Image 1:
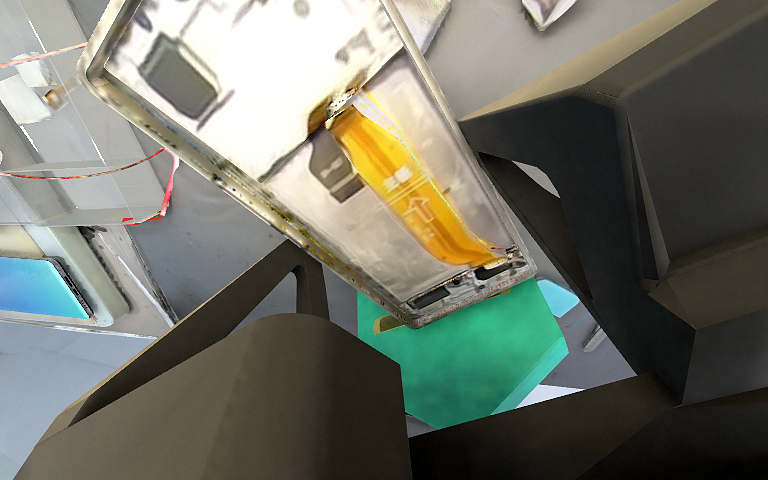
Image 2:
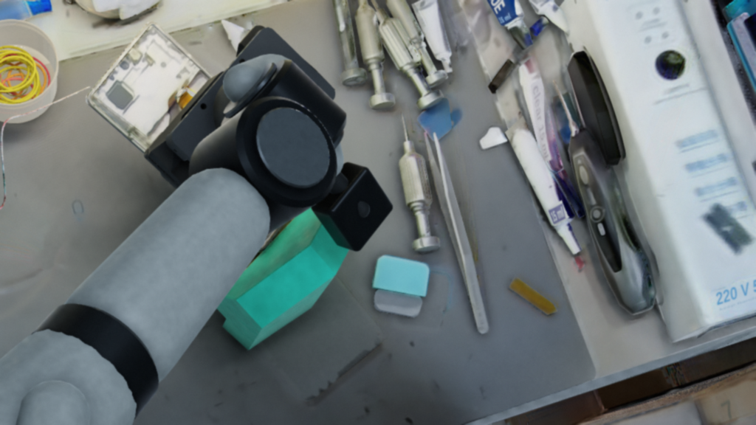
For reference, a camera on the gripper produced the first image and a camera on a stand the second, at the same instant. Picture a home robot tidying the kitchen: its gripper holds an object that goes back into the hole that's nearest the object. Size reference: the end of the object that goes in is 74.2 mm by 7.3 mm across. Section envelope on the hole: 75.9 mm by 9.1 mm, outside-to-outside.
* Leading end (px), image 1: (469, 301)
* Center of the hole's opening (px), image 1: (434, 307)
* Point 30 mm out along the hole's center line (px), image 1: (410, 286)
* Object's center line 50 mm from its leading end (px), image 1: (420, 247)
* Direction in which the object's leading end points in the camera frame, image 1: [0.60, 0.59, 0.54]
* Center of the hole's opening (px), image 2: (271, 239)
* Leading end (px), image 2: (291, 215)
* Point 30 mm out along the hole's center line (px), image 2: (243, 208)
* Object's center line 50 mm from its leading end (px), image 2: (238, 168)
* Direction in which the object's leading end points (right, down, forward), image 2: [0.72, 0.65, 0.24]
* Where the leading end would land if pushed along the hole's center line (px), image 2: (293, 218)
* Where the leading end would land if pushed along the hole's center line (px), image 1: (471, 302)
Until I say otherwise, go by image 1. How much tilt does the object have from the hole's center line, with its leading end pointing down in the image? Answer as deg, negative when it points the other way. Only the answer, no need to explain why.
7.8
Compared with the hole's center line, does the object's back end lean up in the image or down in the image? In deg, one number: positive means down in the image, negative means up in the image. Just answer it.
-7.8
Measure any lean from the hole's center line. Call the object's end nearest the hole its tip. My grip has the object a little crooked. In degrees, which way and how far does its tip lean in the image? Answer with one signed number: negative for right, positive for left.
-5.4°
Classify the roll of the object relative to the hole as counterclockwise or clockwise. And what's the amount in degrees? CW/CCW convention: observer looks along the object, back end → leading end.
Counterclockwise, 5.0 degrees
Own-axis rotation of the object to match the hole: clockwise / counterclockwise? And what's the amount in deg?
Clockwise, 5.0 degrees
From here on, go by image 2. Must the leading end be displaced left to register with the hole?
Yes
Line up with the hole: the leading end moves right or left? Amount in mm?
Left, 21 mm
